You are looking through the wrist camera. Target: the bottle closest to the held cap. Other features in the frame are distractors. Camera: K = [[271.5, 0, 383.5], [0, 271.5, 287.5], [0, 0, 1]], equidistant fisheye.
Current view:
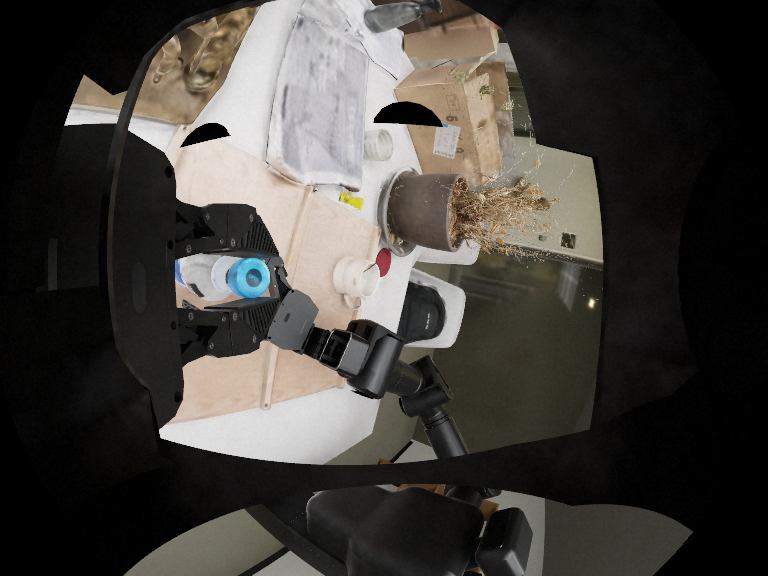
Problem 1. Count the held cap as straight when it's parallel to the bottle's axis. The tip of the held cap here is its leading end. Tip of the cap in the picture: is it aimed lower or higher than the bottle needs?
lower
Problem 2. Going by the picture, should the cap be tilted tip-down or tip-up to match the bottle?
tip-up
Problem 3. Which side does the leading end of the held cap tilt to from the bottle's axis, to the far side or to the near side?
Far side
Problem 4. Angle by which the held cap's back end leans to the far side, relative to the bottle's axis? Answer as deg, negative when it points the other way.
-9.7
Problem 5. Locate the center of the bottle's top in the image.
(236, 277)
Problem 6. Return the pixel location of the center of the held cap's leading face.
(244, 277)
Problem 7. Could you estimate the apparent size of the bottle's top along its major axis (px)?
30
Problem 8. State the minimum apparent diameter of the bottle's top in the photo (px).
25
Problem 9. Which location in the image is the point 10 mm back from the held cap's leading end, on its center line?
(250, 277)
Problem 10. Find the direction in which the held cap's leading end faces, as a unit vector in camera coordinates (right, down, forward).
[-0.81, -0.03, 0.59]
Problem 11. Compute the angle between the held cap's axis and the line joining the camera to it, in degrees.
24.3
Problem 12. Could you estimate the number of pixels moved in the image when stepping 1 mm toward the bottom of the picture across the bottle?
1.2
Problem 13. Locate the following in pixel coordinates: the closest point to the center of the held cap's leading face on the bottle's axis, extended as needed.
(244, 280)
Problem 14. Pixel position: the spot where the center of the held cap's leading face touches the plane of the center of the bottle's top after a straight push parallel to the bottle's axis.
(236, 275)
